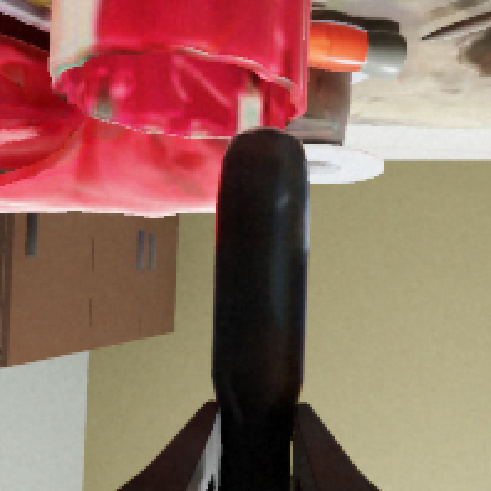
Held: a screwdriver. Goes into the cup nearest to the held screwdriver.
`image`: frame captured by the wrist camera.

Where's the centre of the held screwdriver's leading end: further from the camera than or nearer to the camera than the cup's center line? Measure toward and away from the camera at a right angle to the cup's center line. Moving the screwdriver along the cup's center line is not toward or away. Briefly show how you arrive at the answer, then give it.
Leading end at (266, 133), cup at (183, 103)
Gap along the axis ≈ 2.8 mm
Pushed straight in, it lands at (266, 120)
Its miss has a component of 10.7 px further from the camera
Scale that way ≈ 1.58 px/mm
Offset = 10.7 / 1.58 = 6.8 mm
Answer: further
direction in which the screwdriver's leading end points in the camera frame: [0.03, -1.00, 0.02]
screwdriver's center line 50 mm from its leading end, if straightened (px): (257, 359)
